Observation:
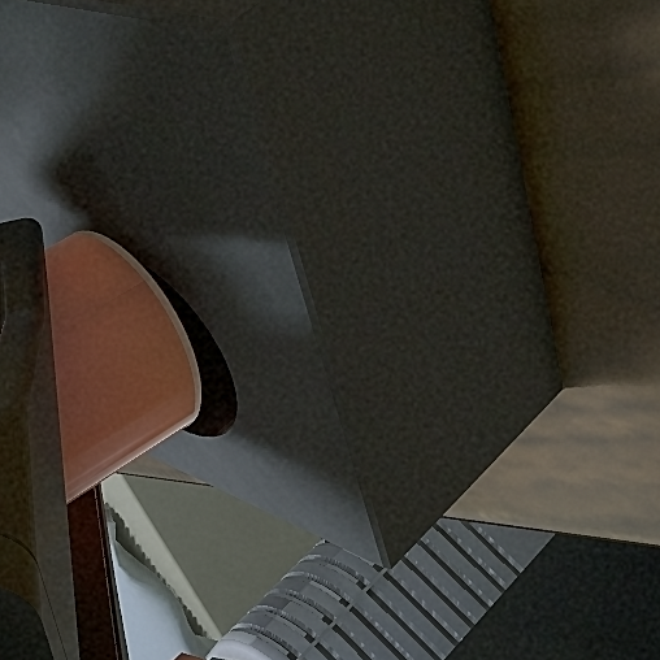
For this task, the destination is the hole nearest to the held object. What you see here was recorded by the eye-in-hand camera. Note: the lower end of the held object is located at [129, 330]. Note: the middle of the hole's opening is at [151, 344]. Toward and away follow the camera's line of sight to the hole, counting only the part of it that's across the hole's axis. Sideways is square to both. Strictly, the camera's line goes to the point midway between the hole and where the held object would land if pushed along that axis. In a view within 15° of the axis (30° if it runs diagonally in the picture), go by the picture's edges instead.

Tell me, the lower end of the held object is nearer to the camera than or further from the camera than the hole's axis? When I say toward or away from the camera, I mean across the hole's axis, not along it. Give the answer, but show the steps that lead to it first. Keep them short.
Leading end at [129, 330], hole at [151, 344]
Gap along the axis ≈ 1.9 mm
Pushed straight in, it lands at [140, 321]
Its miss has a component of 5.9 px nearer to the camera
Scale that way ≈ 3.56 px/mm
Offset = 5.9 / 3.56 = 1.7 mm
Answer: nearer
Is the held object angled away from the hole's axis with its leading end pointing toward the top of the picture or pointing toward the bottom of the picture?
down
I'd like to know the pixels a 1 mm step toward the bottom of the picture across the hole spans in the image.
8.1
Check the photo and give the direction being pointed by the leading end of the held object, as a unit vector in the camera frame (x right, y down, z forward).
[0.76, -0.45, 0.47]
